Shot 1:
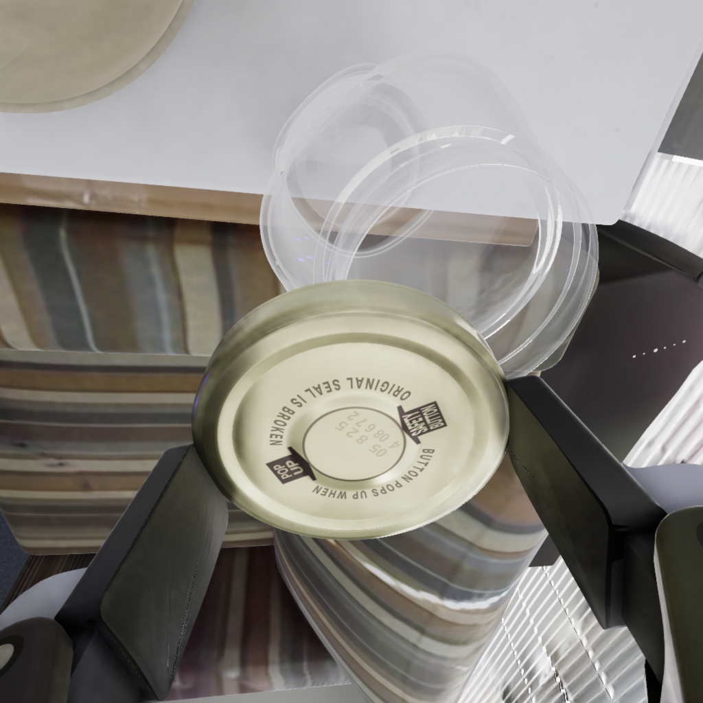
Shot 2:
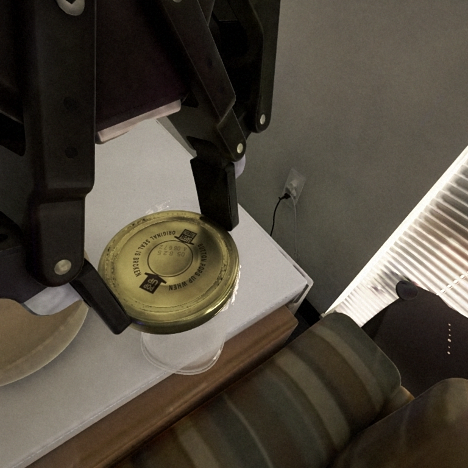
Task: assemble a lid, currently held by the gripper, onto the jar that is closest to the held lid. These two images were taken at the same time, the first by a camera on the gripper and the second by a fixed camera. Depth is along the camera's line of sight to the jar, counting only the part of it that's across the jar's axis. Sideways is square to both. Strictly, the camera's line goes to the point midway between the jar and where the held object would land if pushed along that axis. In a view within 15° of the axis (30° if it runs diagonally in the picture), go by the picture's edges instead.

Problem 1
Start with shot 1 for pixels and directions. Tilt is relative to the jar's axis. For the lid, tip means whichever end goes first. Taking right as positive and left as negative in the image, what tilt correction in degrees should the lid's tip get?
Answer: -4.5°
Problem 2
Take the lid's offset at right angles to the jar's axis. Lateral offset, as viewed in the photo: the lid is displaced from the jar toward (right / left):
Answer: Left
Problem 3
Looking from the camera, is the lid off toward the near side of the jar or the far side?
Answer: Far side
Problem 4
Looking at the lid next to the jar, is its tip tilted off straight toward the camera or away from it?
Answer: Its tip is tilted off away from the camera.
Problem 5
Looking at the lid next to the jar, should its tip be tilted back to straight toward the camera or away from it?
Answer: Its tip should be tilted back toward the camera.
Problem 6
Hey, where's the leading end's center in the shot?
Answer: (352,415)
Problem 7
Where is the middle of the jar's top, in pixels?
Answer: (466,300)
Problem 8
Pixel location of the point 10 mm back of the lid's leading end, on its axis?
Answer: (354,447)
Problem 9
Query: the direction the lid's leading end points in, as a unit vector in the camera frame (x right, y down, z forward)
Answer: [-0.03, -0.54, 0.84]
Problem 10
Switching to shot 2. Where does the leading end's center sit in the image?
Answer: (172,268)
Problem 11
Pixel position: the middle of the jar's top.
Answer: (185,226)
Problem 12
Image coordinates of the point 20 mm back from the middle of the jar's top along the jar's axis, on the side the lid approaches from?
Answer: (185,201)
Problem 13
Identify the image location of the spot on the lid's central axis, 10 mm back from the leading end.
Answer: (170,257)
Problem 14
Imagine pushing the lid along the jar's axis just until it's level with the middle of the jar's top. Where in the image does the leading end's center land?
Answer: (173,273)
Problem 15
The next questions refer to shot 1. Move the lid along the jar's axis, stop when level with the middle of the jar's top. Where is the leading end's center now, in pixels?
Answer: (350,403)
